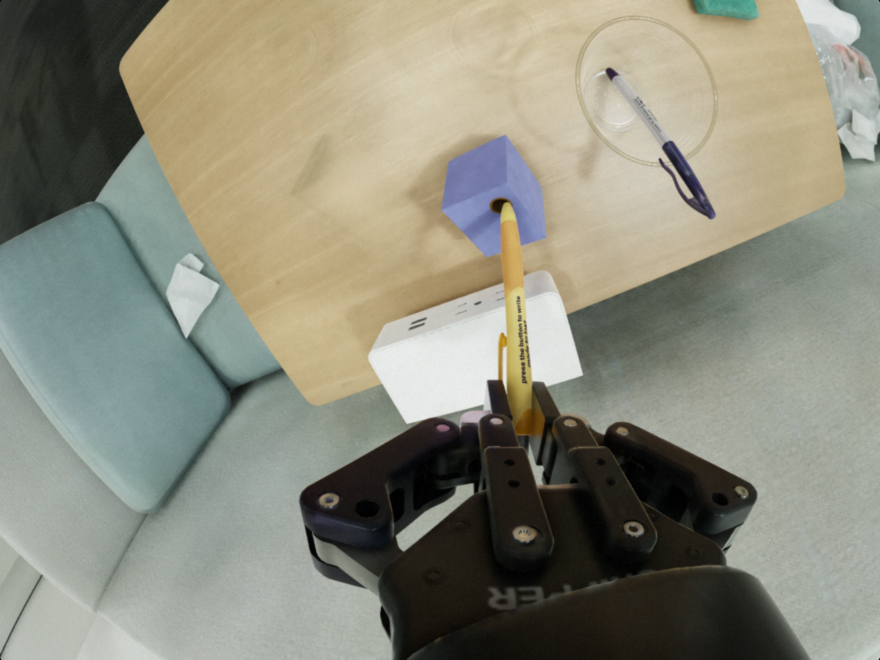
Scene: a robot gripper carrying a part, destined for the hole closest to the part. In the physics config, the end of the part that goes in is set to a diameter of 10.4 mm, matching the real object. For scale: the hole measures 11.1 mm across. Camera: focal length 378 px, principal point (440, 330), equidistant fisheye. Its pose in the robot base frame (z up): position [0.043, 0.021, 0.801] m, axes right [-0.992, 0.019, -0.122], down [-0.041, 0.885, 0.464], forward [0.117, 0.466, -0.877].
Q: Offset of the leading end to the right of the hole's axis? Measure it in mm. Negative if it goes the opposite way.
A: 3.4
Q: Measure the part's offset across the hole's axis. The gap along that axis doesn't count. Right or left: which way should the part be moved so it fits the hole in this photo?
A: left
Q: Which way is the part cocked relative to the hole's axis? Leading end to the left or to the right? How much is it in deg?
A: left, 4°
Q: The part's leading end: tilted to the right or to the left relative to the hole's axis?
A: left
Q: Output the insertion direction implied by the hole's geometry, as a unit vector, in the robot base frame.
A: [-0.01, -0.58, -0.82]
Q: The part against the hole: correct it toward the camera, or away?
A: away
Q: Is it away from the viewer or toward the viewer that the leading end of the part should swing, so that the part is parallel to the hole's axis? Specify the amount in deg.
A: away, 3°
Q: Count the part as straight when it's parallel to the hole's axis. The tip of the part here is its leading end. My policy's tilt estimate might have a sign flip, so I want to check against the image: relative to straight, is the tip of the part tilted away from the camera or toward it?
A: The tip is tilted toward the camera.
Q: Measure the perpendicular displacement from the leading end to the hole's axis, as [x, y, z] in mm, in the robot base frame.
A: [3.2, 2.4, -1.8]
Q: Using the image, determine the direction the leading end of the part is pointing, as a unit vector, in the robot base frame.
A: [0.05, -0.62, -0.79]
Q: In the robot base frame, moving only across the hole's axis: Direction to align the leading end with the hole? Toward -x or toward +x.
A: +x
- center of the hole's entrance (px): (501, 205)
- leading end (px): (506, 204)
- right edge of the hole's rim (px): (510, 206)
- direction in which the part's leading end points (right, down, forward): [0.03, -0.91, 0.41]
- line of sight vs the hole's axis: 44°
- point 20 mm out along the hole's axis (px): (500, 230)
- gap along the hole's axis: 1.5 mm
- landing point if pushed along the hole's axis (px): (506, 202)
